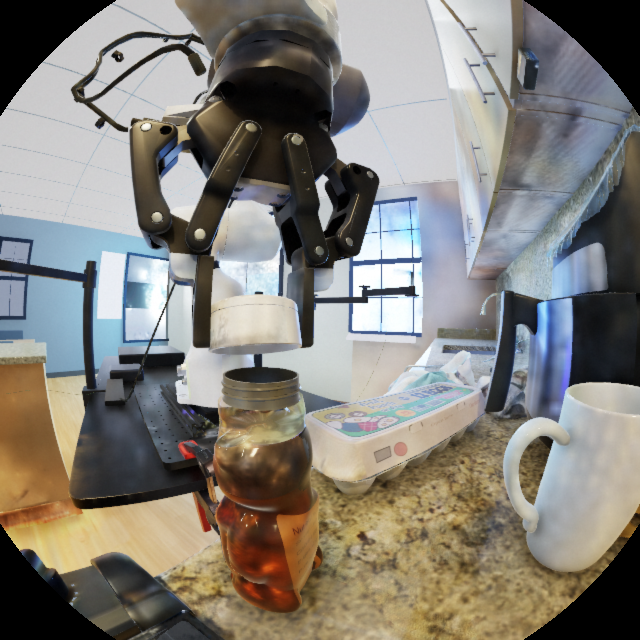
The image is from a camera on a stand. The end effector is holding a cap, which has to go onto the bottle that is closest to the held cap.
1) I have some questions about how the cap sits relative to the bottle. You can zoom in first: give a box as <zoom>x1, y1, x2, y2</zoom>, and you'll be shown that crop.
<zoom>170, 270, 320, 420</zoom>
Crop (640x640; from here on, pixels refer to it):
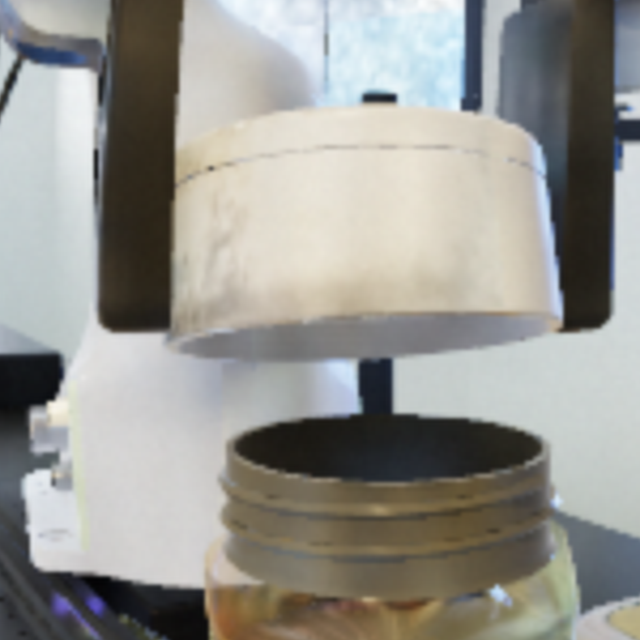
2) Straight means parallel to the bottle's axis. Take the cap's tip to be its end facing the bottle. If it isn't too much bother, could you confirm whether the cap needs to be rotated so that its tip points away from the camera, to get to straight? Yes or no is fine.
Yes
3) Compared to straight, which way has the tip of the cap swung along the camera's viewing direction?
Toward the camera
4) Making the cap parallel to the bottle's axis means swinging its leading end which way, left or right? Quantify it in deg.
4° left
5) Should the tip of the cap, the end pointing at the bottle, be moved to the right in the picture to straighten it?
No
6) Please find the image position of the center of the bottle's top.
(387, 444)
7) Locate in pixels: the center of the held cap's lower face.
(364, 341)
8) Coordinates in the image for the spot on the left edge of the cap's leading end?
(167, 352)
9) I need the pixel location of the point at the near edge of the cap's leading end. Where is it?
(358, 315)
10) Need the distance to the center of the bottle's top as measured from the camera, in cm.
11.4 cm
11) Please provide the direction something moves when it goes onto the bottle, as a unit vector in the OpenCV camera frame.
[-0.02, 1.00, 0.01]
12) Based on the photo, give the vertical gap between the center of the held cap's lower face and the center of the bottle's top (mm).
10
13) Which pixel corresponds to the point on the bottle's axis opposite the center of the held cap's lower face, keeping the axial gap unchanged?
(387, 345)
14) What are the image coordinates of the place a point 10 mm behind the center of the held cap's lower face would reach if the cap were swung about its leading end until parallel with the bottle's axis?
(364, 243)
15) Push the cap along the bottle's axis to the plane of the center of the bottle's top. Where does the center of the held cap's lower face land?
(365, 438)
